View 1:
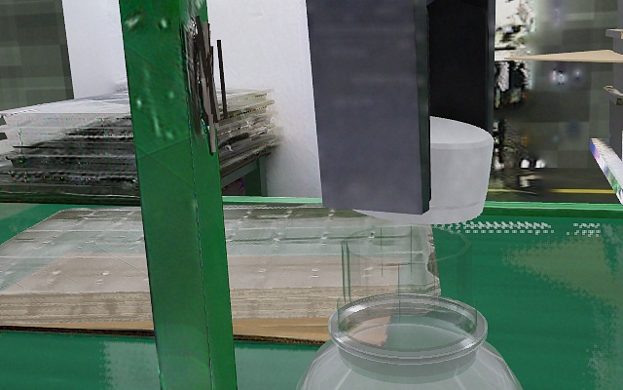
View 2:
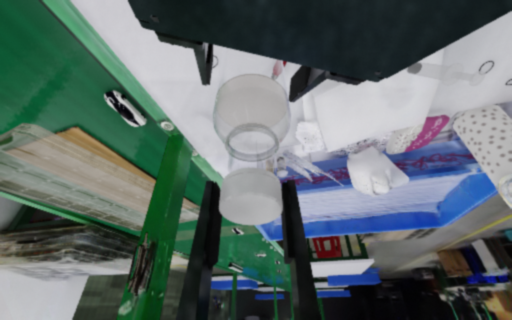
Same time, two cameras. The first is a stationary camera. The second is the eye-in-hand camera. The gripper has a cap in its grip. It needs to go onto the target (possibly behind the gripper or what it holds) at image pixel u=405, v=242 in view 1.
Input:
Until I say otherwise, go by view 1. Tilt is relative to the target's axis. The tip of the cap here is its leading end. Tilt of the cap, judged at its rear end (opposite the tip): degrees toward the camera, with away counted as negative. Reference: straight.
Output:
2.5°
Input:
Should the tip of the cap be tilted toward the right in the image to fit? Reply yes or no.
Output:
yes
